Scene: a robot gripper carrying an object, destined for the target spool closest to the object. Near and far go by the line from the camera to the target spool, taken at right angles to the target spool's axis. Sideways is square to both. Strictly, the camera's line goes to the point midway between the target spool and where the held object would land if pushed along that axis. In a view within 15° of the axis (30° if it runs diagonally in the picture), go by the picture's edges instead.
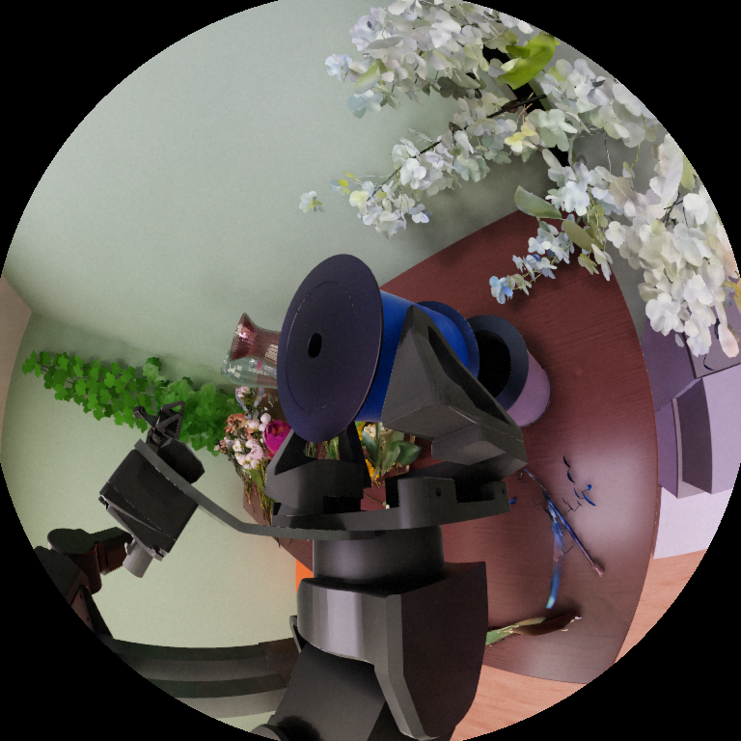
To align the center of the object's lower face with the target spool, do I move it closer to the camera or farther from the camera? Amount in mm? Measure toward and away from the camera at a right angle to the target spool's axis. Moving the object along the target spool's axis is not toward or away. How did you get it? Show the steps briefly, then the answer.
Leading end at (418, 365), target spool at (474, 367)
Gap along the axis ≈ 34.7 mm
Pushed straight on, it lands at (445, 376)
Its miss has a component of 22.6 px farther from the camera
Scale that way ≈ 1.02 px/mm
Offset = 22.6 / 1.02 = 22.2 mm
So: 22.2 mm closer
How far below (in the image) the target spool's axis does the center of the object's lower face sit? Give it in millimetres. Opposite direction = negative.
16.8
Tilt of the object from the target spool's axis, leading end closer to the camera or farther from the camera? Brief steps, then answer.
If it were straight, the object would be seen about 44° from end-on
It's seen about 38° from end-on
Its back end leans 44 - 38 = 6° closer to the camera, so its leading end points farther from the camera
So: farther
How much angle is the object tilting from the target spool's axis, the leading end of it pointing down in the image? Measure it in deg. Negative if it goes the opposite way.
-6
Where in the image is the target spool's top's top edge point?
(496, 315)
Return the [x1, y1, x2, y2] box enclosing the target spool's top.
[430, 314, 527, 424]
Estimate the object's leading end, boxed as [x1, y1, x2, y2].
[372, 301, 479, 433]
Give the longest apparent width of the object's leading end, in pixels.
132
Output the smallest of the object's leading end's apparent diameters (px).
105
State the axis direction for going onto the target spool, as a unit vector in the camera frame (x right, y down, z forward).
[0.76, 0.25, 0.59]
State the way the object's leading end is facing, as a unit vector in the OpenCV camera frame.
[0.73, 0.11, 0.67]
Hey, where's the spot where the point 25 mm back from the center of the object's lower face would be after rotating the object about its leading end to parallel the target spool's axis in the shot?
(394, 356)
